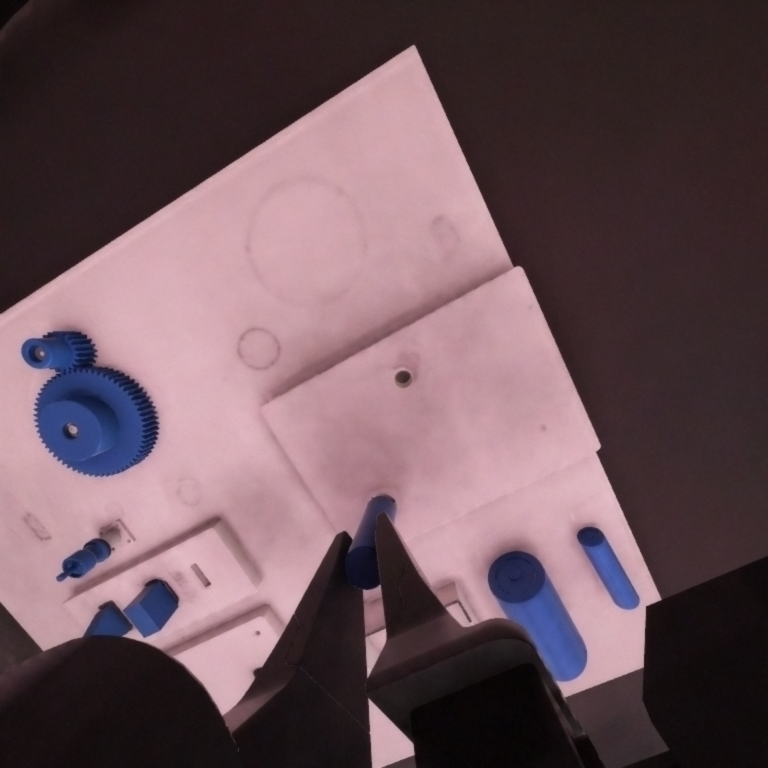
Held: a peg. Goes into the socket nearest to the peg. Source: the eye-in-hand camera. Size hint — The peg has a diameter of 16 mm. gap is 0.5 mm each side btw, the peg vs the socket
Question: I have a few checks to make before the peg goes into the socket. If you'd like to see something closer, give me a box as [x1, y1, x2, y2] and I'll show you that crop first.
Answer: [250, 430, 450, 630]
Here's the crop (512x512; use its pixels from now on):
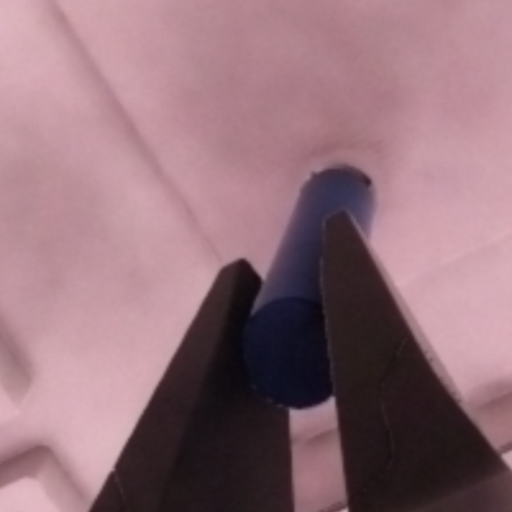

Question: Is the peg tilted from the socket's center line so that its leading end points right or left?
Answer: right

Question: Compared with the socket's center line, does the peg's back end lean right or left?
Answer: left

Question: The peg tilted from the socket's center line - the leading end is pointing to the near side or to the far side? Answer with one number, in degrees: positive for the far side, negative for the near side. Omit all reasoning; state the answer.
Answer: 10

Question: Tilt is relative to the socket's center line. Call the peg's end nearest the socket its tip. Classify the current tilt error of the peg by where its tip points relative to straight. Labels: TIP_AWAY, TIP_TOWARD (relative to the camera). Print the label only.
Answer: TIP_AWAY

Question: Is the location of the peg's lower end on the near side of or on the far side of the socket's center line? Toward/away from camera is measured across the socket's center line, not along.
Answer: near side

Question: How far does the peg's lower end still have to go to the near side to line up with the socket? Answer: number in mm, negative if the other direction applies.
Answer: -3.7

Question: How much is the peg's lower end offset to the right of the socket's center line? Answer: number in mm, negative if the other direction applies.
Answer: -0.4

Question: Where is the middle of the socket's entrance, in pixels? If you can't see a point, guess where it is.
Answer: (338, 200)

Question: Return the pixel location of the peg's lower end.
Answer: (336, 206)

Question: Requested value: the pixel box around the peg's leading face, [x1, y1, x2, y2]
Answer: [298, 167, 374, 245]

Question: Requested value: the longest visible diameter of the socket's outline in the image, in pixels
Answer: 79

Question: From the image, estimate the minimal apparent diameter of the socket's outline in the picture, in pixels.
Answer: 72

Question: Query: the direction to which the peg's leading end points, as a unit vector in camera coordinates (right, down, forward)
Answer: [0.11, 0.00, 0.99]

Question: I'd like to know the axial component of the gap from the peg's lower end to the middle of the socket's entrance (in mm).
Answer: 7.7

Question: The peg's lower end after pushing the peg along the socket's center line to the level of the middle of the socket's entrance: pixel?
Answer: (337, 185)

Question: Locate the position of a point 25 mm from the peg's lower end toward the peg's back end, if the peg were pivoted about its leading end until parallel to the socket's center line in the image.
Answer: (332, 292)
